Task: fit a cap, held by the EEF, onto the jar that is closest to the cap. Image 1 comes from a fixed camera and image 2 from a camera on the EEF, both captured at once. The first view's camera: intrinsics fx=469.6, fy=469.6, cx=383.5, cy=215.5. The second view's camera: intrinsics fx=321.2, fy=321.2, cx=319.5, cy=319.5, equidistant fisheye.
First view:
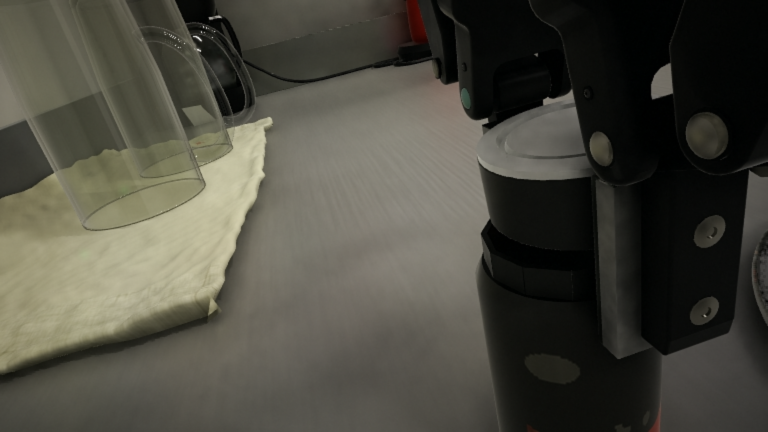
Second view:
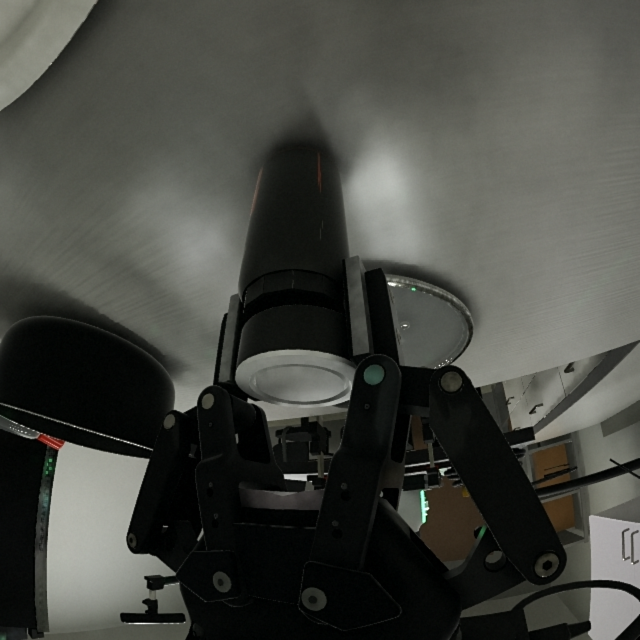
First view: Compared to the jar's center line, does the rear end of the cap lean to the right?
no
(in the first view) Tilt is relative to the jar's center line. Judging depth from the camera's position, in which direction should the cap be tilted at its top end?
Away from the camera's position
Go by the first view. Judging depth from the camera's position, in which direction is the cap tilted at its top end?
Toward the camera's position
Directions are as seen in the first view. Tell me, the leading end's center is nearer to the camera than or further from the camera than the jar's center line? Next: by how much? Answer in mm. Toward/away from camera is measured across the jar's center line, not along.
further, 3 mm
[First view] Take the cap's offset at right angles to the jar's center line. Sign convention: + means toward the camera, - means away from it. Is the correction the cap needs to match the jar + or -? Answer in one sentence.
The correction is +.
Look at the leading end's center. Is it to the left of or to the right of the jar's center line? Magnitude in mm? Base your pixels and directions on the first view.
right, 5 mm
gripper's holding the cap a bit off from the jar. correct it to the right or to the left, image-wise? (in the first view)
to the left
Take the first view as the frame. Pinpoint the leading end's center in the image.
[583, 198]
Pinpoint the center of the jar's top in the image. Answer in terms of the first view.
[561, 226]
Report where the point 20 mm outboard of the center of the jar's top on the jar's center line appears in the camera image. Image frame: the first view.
[556, 141]
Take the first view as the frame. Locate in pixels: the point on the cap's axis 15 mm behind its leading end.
[576, 135]
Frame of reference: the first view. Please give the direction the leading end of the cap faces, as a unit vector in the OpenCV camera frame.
[0.28, 0.86, 0.42]
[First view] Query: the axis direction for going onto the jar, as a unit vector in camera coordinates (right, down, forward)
[0.21, 0.89, 0.41]
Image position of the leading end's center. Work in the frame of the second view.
[301, 341]
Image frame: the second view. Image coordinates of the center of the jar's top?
[294, 320]
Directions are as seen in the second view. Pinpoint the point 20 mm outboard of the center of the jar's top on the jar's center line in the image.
[293, 376]
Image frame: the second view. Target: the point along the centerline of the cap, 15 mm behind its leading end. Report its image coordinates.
[300, 381]
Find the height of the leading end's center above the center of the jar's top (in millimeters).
5 mm
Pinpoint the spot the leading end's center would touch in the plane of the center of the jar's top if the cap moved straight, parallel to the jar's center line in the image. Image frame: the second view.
[302, 327]
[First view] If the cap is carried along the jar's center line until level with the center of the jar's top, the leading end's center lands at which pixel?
[584, 220]
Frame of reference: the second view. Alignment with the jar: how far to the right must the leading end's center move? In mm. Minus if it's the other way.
-3
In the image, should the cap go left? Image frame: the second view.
Yes
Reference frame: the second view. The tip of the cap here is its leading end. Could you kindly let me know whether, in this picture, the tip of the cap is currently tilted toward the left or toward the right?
The tip is tilted toward the right.
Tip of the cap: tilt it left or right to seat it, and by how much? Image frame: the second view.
Left by 2.0°
